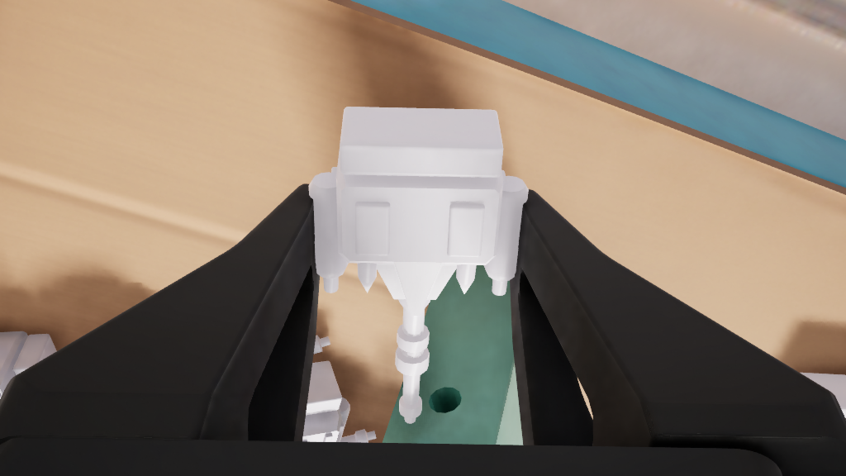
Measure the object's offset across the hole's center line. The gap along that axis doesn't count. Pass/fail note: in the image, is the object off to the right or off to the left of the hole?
Off to the left

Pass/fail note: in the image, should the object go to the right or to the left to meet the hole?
To the right

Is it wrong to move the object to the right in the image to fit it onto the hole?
No

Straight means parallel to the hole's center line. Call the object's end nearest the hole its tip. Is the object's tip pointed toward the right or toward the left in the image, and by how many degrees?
Toward the left, 14°

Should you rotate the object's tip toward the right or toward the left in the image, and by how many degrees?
Toward the right, 14°

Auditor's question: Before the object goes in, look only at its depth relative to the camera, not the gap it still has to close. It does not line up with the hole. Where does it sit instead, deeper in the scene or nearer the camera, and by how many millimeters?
Nearer the camera, 5 mm

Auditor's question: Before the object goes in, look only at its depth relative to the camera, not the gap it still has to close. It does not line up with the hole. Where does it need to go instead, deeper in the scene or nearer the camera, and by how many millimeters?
Deeper in the scene, 5 mm
